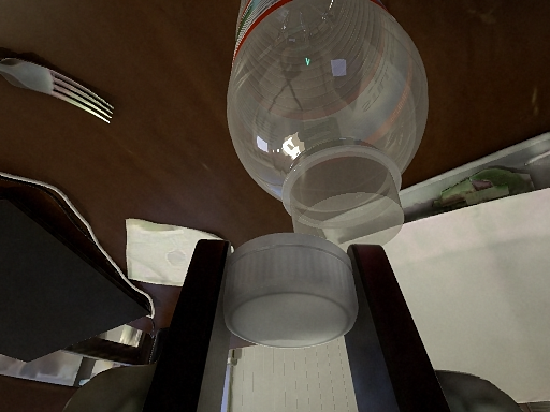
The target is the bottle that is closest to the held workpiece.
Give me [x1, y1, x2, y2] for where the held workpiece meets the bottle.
[160, 60, 500, 400]
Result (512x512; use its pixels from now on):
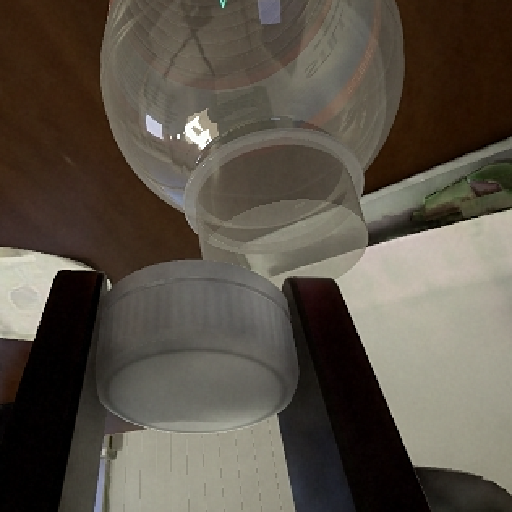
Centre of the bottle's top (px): [283, 254]
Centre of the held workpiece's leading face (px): [193, 321]
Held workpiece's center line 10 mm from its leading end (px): [194, 383]
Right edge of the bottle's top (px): [368, 244]
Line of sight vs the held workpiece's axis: 56 degrees
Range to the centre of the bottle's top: 7.0 cm
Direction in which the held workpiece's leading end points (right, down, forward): [0.02, -0.68, 0.73]
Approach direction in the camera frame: [-0.02, -0.76, 0.65]
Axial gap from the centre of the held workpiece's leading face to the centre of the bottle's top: 7.3 mm
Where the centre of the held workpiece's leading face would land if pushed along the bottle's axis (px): [191, 280]
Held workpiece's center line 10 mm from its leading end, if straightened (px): [197, 387]
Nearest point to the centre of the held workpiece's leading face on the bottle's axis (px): [292, 296]
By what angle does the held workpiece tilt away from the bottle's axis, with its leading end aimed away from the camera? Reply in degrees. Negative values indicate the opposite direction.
+6
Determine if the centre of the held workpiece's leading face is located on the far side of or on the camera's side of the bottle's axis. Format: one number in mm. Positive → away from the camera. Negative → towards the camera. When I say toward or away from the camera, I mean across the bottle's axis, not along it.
+4.3
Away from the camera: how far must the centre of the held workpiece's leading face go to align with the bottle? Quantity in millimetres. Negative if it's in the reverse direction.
-4.3
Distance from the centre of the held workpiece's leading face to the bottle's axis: 15.4 mm
